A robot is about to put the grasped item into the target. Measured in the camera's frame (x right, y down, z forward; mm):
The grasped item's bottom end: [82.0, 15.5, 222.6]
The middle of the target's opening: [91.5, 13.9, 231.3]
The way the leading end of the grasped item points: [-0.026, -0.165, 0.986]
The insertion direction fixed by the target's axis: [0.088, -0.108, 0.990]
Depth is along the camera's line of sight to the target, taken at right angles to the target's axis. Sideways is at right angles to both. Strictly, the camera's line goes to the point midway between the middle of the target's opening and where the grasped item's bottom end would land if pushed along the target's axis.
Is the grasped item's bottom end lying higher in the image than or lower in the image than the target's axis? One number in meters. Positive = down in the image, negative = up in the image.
0.0049

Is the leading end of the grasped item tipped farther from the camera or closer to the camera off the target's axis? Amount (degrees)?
7 degrees closer

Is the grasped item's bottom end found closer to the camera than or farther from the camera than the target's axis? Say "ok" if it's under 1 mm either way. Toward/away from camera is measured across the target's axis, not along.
Closer
